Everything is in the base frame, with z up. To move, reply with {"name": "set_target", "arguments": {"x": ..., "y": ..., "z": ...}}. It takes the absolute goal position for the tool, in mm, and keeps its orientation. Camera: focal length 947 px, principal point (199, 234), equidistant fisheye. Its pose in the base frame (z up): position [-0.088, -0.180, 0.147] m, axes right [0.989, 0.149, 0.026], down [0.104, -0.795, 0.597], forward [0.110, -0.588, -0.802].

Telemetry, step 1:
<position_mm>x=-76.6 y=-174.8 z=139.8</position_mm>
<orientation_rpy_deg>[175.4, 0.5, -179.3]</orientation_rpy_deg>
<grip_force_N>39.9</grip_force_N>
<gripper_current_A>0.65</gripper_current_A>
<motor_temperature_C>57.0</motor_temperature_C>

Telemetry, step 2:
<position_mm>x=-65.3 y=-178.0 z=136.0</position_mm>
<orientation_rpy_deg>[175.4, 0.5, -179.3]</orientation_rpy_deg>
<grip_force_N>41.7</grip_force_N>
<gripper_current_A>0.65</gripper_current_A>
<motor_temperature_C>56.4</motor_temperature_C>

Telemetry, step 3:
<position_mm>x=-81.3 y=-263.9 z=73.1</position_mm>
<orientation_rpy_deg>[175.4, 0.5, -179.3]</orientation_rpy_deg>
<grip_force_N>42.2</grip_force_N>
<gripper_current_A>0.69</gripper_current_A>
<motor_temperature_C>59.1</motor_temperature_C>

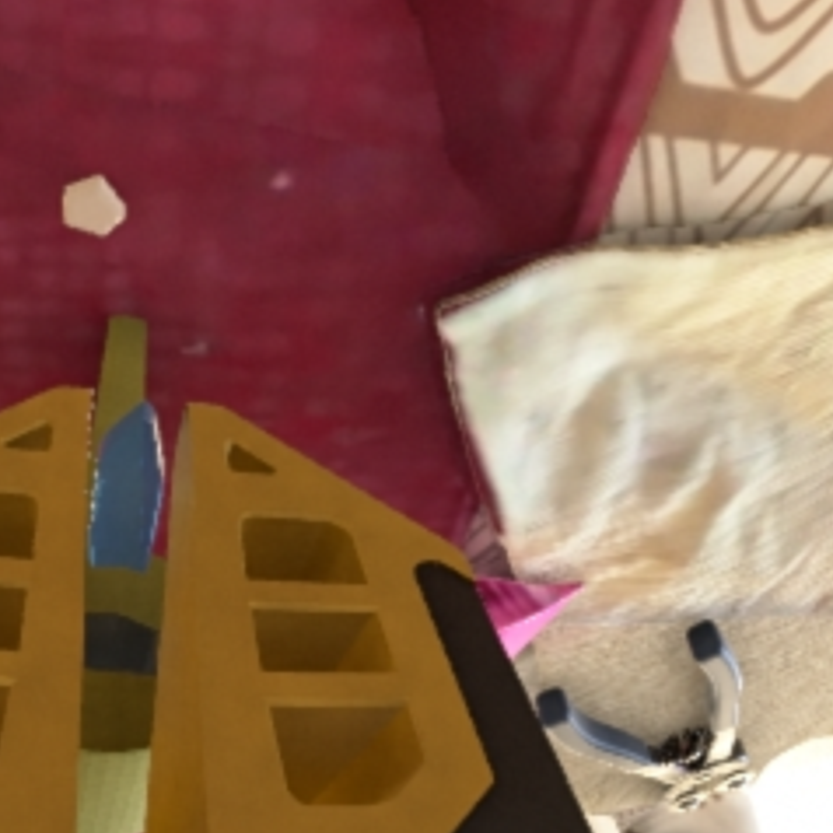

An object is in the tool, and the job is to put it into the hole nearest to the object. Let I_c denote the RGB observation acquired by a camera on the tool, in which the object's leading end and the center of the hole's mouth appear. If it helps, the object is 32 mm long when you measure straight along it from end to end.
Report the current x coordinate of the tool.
-81.3
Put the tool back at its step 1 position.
{"name": "set_target", "arguments": {"x": -76.6, "y": -174.8, "z": 139.8}}
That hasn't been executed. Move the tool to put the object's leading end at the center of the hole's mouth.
{"name": "set_target", "arguments": {"x": -82.1, "y": -270.6, "z": 82.4}}
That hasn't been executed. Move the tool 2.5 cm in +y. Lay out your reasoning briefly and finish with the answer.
Now at x=-81.3 y=-263.9 z=73.1
Move by x=0.0 y=25.0 z=0.0
x: -81.3 + 0.0 = -81.3
y: -263.9 + 25.0 = -238.9
z: 73.1 + 0.0 = 73.1
So: {"name": "set_target", "arguments": {"x": -81.3, "y": -238.9, "z": 73.1}}
